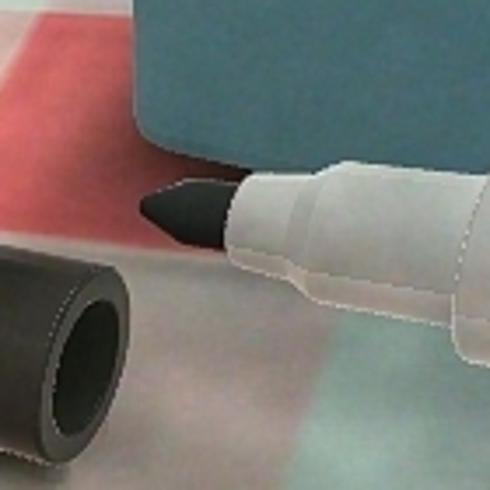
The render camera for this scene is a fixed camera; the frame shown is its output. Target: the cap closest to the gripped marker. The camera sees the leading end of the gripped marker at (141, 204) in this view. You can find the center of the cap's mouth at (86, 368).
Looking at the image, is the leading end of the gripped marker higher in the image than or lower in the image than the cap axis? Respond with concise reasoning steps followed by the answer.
Leading end at (141, 204), cap at (86, 368)
Gap along the axis ≈ 0.6 mm
Pushed straight in, it lands at (134, 203)
Its miss has a component of 171.6 px up in the image
Scale that way ≈ 13.07 px/mm
Offset = 171.6 / 13.07 = 13.1 mm
=> higher

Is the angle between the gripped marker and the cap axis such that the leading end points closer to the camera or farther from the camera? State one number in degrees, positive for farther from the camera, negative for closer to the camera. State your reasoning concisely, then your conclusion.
Leading end at (141, 204)
20 mm back along its center line: (397, 242)
If it were straight, that would be at (395, 259)
The difference has a component of 2.0 px closer to the camera
At about 3.69 px/mm, that's 2.0 / 3.69 = 0.5 mm
Its rear end leans asin(0.5 / 20) = 1° that way, so its leading end points farther from the camera
=> 1
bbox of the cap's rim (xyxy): [53, 299, 117, 435]
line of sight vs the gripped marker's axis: 67°
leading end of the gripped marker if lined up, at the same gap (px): (93, 369)
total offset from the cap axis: 13.1 mm
